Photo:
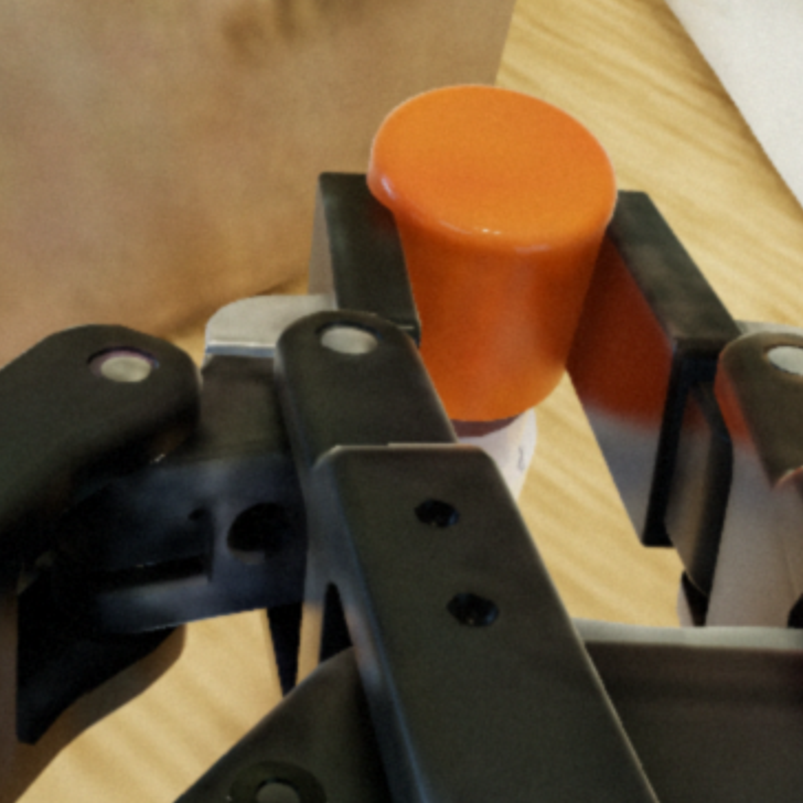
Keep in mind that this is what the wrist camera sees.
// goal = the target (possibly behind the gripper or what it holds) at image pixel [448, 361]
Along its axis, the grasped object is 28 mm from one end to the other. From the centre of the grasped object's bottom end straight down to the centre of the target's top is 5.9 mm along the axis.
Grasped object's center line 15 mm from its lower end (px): (476, 242)
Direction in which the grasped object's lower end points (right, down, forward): [-0.06, 0.77, 0.64]
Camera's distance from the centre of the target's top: 18.4 cm
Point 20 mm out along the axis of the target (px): (474, 255)
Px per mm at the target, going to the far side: 6.7
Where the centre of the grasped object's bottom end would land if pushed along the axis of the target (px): (448, 361)
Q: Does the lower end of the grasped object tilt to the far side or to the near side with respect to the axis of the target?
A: Near side
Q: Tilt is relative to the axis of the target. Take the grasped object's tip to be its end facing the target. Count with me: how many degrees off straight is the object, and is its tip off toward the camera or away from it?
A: 5.2 degrees, toward the camera.
